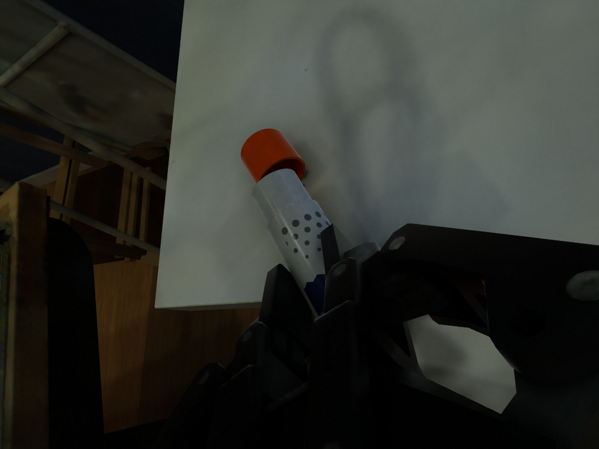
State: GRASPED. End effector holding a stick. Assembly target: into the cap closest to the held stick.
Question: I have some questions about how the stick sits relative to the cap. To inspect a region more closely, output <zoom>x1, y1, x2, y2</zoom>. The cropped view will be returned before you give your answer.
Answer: <zoom>210, 130, 390, 310</zoom>
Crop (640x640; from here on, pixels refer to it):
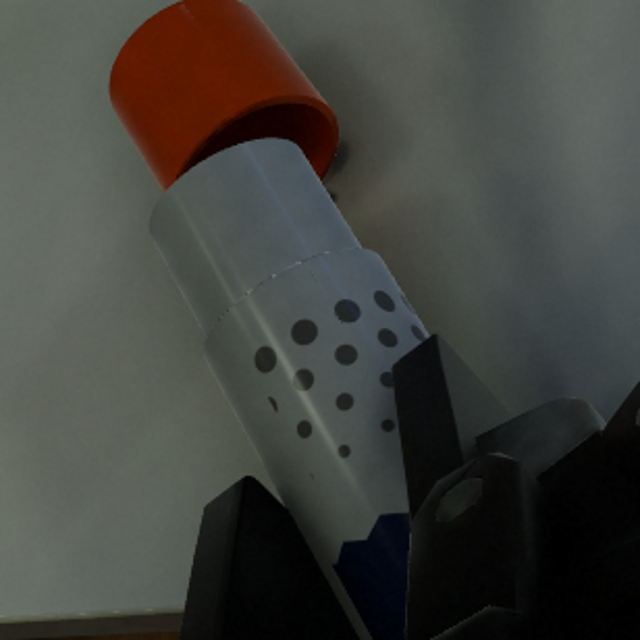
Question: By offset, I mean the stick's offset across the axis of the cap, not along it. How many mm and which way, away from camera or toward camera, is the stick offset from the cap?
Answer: 9.6 mm toward the camera.
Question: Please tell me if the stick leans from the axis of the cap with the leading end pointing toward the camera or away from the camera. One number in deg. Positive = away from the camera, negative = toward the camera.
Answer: -9
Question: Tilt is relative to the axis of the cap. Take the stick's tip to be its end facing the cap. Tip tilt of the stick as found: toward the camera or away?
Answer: As found, the tip is tilted 9° toward the camera.
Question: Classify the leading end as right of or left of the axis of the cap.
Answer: Left
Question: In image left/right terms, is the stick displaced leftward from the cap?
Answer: Yes
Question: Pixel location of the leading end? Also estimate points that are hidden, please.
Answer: (227, 195)
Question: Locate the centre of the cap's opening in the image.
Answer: (259, 169)
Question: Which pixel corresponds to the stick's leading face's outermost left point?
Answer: (153, 240)
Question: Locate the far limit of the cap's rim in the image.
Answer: (285, 210)
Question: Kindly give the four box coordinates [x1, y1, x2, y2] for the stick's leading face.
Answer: [148, 138, 303, 249]
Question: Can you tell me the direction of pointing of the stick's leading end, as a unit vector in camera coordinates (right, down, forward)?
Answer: [-0.47, -0.81, 0.34]
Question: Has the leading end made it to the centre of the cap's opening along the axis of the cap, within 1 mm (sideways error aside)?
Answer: No
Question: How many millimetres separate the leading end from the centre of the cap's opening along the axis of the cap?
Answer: 7.7 mm
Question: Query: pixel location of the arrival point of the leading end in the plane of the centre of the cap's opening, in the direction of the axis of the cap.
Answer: (202, 158)
